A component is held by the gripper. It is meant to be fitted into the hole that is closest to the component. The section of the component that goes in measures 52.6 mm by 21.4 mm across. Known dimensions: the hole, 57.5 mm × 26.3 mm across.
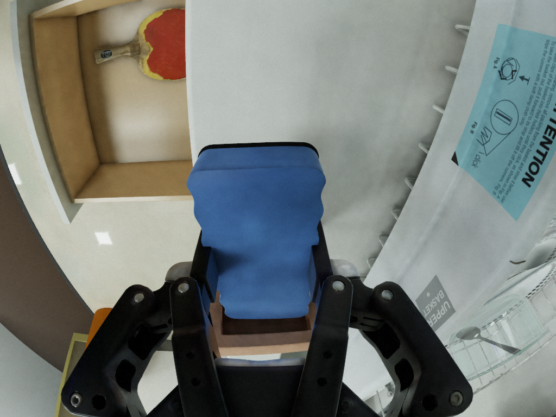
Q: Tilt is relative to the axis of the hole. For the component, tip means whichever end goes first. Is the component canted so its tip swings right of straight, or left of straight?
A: Right

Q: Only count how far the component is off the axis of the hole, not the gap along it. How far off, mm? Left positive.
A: -1.2 mm

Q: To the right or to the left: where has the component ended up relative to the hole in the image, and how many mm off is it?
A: To the right, 1.2 mm

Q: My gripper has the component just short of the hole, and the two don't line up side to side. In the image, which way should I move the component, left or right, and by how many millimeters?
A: Left, 1.2 mm

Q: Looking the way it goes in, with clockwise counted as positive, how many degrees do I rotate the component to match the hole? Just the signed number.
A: -5

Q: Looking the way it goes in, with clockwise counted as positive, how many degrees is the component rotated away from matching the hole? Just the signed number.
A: +5

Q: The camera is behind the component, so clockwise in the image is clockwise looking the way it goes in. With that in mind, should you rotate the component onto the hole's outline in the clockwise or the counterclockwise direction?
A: Rotate it in the counterclockwise direction.

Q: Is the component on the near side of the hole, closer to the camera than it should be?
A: No
